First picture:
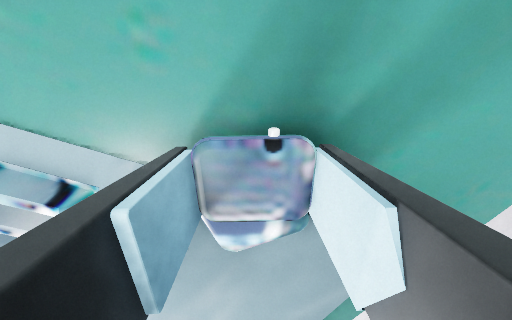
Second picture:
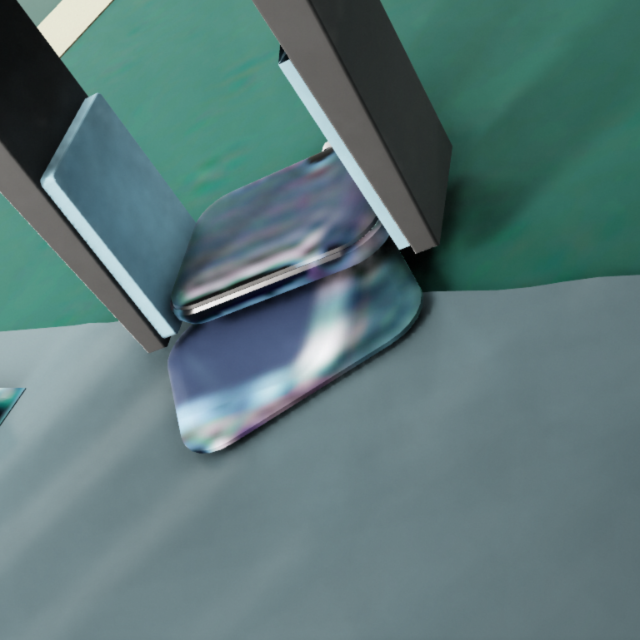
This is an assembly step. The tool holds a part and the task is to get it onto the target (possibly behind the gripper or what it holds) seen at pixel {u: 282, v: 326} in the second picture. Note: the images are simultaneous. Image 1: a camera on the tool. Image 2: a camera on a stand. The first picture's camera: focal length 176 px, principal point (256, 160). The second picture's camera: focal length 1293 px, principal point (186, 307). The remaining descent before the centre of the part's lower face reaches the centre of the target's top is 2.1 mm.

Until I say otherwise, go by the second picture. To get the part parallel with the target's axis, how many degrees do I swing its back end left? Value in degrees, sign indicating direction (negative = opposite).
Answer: +1
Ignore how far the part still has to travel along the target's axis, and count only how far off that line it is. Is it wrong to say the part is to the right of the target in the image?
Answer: No
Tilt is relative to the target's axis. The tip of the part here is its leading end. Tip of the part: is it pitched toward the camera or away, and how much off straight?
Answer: Toward, 2°
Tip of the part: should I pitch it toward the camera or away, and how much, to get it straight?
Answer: Away, 2°
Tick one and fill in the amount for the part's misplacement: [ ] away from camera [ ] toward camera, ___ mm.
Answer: Away from camera, 19 mm
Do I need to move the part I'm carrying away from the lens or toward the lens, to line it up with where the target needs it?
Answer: I need to move it toward the lens.
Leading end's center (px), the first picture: (254, 175)
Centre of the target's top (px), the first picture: (253, 215)
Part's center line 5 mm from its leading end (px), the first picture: (254, 181)
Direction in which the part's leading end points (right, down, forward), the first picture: [-0.01, -0.36, 0.93]
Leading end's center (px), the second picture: (296, 234)
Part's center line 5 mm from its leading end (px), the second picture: (282, 214)
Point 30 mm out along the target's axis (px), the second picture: (183, 200)
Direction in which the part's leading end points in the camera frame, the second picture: [0.56, 0.70, 0.45]
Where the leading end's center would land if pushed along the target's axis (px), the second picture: (302, 242)
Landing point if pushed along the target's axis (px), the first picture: (254, 172)
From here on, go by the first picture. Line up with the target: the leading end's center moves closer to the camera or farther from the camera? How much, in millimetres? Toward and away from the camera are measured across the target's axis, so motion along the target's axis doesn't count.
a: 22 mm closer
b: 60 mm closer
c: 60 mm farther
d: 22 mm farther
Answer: d
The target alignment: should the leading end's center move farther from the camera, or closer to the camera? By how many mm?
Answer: 22 mm farther
